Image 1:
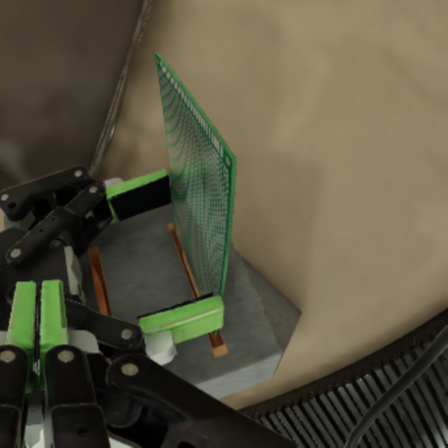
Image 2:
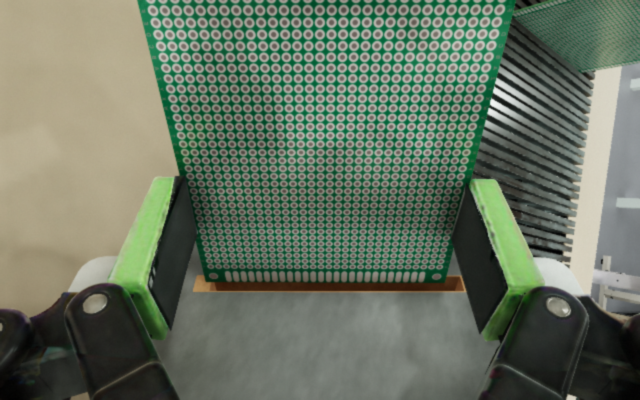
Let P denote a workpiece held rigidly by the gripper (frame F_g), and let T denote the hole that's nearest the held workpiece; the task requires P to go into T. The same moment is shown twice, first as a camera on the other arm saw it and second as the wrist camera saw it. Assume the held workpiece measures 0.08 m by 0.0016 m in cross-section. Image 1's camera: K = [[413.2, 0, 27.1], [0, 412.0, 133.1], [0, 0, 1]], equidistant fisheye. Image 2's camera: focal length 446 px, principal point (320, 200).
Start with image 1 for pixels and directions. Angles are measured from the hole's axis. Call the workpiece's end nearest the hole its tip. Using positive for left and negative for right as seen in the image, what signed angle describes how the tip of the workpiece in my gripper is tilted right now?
4°

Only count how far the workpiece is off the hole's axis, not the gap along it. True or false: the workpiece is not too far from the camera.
False

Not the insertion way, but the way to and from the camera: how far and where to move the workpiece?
3.9 mm closer to the camera
